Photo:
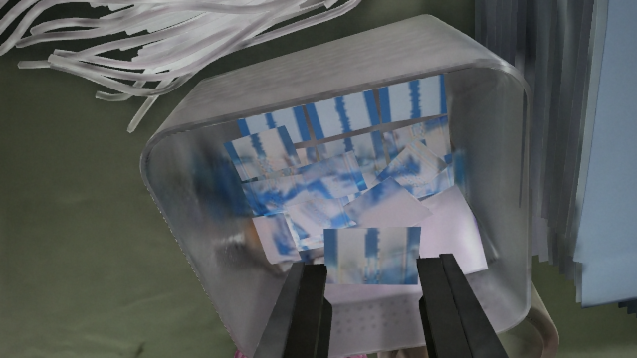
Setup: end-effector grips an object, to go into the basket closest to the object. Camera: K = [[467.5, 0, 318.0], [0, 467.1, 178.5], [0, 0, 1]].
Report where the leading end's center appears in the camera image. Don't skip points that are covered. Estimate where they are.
[371, 252]

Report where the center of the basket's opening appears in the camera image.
[356, 250]

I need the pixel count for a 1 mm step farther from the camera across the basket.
1.9

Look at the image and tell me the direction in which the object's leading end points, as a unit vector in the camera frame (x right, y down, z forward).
[0.02, -0.43, 0.90]

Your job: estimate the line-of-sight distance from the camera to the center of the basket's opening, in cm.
18.6 cm

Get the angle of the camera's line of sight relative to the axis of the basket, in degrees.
44

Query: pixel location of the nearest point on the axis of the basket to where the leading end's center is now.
[360, 290]

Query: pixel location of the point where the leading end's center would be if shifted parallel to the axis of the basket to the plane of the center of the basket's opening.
[365, 213]

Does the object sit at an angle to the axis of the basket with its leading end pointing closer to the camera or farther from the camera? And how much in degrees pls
10° farther

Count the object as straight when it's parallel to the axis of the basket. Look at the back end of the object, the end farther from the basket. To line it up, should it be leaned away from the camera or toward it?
Away

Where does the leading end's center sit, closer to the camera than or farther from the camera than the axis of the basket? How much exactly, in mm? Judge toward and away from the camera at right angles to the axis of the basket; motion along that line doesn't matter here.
17.9 mm closer

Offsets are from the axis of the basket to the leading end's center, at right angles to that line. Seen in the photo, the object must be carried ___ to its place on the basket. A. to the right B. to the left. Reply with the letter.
B
